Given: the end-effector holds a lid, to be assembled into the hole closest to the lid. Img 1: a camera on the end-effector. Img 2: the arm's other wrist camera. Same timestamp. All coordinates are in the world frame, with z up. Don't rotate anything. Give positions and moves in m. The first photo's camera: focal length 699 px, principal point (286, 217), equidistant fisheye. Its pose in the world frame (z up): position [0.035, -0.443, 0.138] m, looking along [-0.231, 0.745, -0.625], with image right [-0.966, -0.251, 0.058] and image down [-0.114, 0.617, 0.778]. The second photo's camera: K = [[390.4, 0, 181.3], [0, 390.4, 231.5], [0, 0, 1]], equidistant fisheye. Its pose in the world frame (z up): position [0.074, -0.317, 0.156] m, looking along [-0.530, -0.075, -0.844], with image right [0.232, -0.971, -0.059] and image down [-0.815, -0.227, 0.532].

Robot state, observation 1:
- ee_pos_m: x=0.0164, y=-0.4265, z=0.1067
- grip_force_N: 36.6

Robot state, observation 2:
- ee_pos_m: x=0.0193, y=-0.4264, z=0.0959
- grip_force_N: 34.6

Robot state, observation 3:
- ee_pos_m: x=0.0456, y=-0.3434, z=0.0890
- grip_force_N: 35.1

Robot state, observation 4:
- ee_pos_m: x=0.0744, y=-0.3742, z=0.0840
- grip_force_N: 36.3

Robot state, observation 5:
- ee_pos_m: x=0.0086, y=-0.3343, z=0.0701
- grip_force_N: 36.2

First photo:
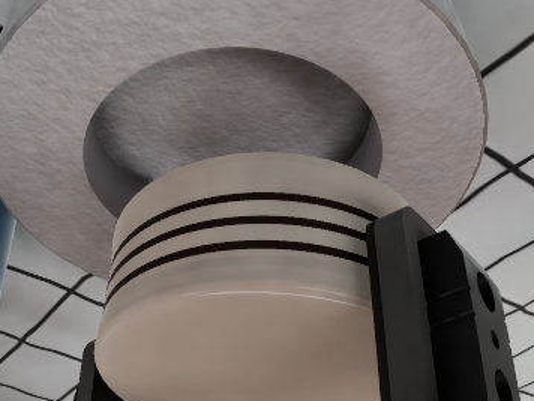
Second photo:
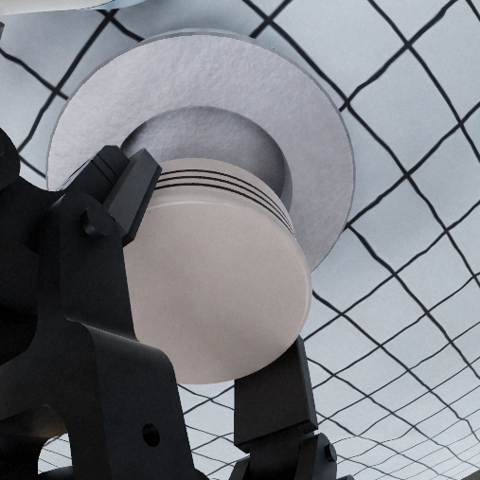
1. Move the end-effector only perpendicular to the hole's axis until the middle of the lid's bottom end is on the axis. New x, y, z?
x=0.0157, y=-0.3334, z=0.0701
